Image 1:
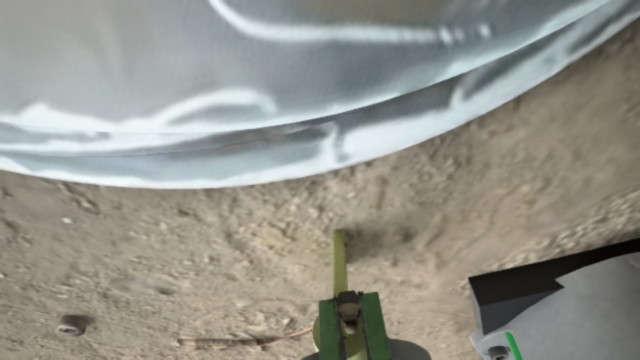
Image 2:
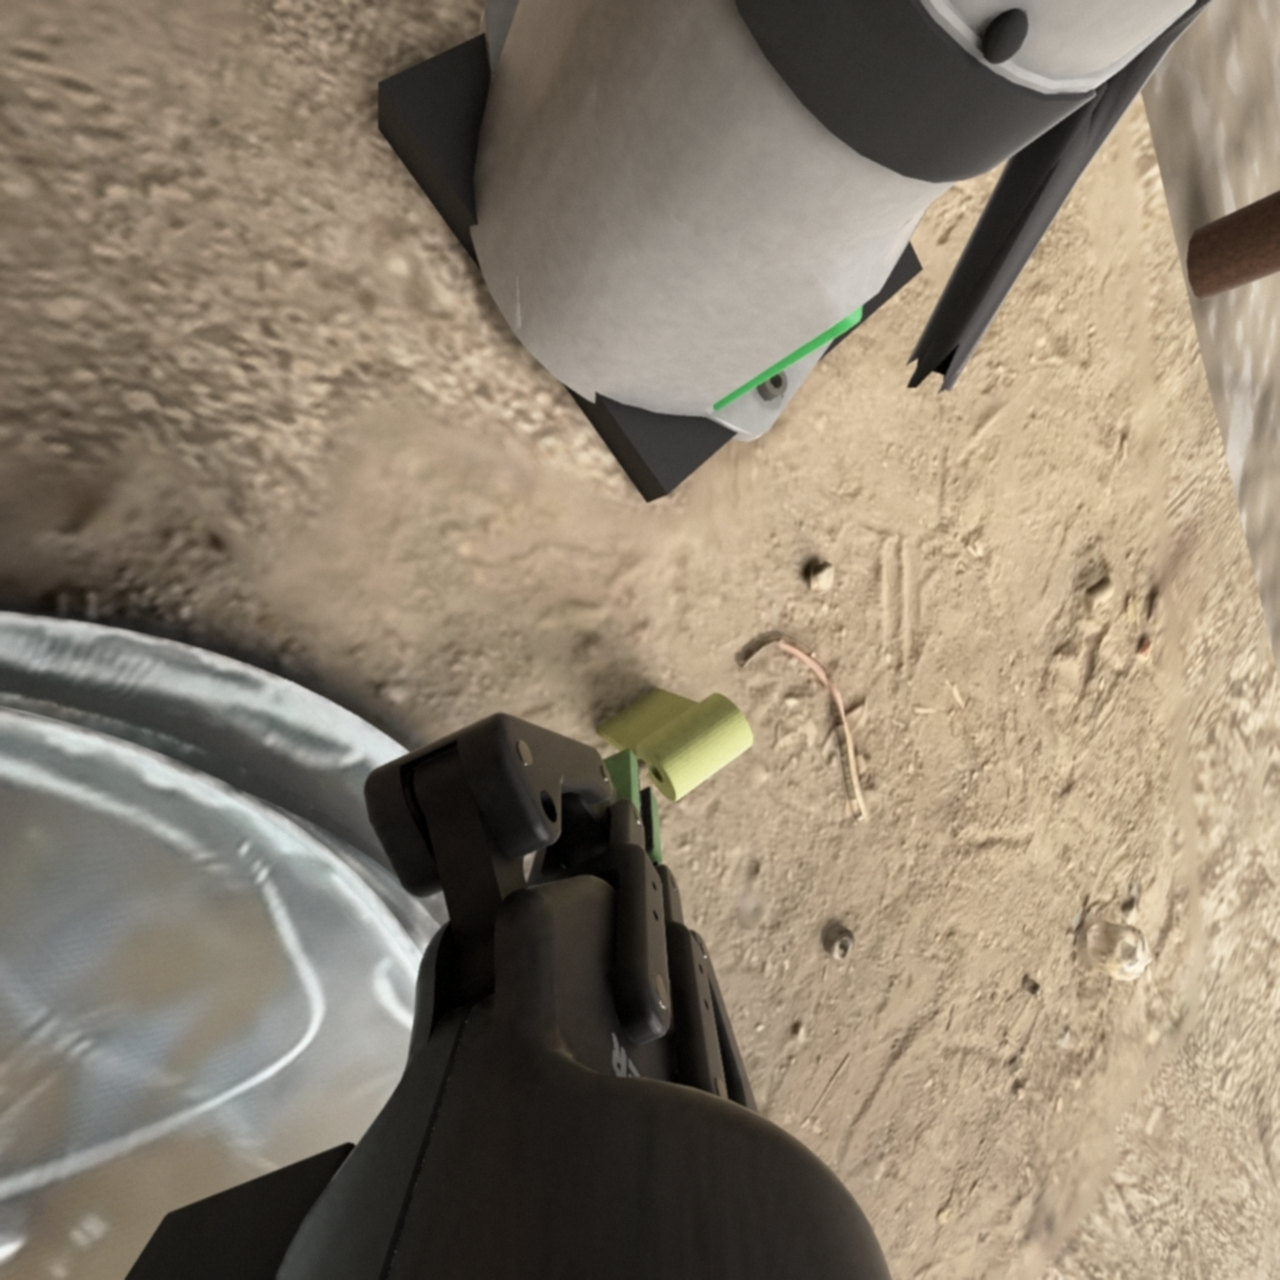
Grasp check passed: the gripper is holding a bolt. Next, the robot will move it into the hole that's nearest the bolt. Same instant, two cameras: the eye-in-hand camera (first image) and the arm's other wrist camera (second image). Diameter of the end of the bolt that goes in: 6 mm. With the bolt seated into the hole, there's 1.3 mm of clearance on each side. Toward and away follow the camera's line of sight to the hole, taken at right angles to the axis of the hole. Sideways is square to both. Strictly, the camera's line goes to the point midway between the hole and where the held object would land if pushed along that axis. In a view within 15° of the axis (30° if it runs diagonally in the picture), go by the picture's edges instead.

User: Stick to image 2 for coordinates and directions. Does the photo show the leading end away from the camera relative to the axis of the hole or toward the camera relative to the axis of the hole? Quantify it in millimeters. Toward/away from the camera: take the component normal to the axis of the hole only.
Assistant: 2.3 mm toward

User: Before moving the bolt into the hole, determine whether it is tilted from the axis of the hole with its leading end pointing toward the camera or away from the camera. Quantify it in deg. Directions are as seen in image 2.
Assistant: 3 deg away

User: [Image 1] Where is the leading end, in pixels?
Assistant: [351, 327]

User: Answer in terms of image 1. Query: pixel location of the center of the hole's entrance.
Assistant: [339, 331]

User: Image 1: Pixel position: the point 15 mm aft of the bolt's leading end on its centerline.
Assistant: [349, 313]

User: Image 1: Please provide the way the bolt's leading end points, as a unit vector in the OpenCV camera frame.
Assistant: [0.10, 0.66, 0.74]

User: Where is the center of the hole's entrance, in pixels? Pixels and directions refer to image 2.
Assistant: [655, 772]

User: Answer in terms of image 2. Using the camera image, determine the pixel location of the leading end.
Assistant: [644, 765]

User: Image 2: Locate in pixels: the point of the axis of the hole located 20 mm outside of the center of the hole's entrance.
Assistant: [610, 804]

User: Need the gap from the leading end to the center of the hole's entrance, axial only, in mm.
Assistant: 2.5

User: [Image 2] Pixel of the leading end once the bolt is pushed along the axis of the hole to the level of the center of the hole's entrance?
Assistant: [650, 761]

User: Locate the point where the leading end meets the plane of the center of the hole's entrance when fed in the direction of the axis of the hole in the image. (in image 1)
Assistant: [351, 329]
